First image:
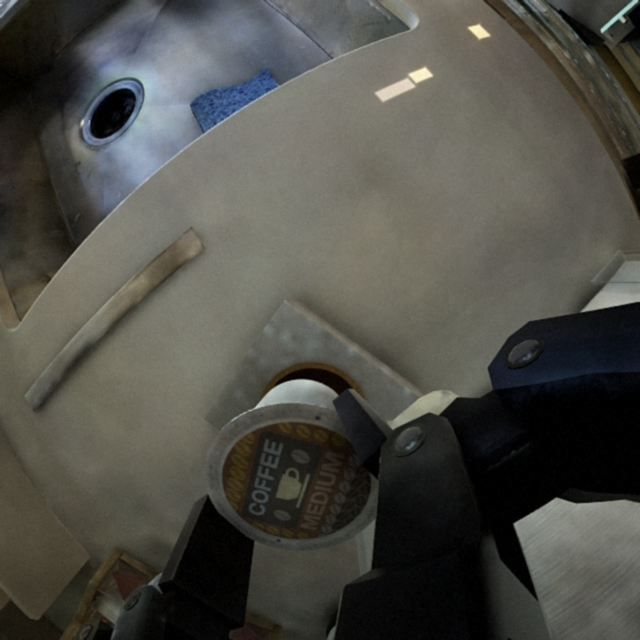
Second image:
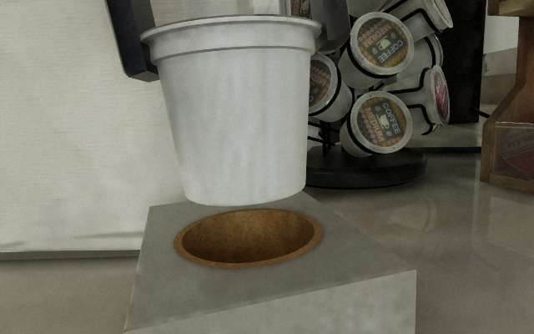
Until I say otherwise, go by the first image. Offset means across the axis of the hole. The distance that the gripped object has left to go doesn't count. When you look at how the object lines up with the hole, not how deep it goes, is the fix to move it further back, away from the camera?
Yes

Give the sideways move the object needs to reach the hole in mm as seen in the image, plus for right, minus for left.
+3.7 mm

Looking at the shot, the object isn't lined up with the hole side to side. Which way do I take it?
Right

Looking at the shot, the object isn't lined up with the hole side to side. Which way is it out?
Left
